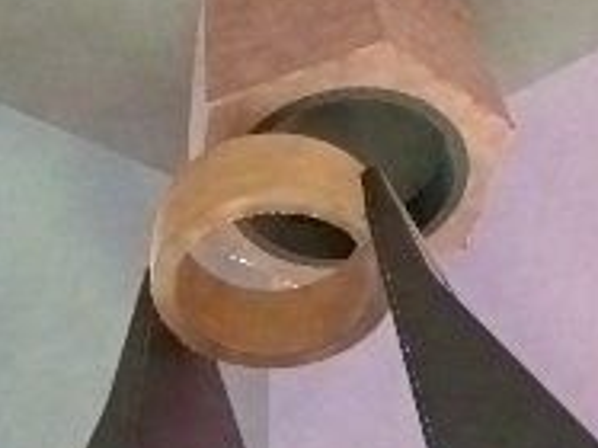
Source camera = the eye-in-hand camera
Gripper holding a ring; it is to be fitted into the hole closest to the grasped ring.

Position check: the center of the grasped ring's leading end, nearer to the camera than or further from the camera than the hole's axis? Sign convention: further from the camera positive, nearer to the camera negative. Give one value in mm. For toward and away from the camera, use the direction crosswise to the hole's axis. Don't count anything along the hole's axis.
-5.7
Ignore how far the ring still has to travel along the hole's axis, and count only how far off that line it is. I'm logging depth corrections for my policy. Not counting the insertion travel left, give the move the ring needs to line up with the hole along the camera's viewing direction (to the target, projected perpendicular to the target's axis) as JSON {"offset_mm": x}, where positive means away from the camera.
{"offset_mm": 5.7}
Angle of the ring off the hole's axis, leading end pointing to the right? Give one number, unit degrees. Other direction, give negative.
2
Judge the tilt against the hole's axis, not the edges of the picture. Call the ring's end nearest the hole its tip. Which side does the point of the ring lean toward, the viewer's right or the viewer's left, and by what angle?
The viewer's right, 2°
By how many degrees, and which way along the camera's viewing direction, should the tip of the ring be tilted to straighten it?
4° toward the camera
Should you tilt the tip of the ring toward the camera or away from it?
toward
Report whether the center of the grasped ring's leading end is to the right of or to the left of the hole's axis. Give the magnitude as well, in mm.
left, 14.7 mm
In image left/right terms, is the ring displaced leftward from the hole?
Yes
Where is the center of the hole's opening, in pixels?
(347, 185)
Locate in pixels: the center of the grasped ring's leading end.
(273, 224)
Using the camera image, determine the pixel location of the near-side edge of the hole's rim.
(338, 100)
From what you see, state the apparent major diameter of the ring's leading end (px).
229 px
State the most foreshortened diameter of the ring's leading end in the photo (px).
172 px
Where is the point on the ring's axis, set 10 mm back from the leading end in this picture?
(274, 264)
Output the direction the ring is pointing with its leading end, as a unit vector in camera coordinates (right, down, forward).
[-0.05, -0.59, 0.81]
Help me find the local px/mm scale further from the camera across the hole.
3.7
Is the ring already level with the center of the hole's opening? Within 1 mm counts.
no
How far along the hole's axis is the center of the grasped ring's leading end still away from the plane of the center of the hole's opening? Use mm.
13.0 mm
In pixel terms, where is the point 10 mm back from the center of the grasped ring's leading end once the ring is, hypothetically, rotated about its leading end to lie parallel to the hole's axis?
(277, 266)
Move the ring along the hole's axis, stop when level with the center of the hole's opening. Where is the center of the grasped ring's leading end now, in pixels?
(268, 175)
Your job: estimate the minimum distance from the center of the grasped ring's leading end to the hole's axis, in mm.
15.8 mm
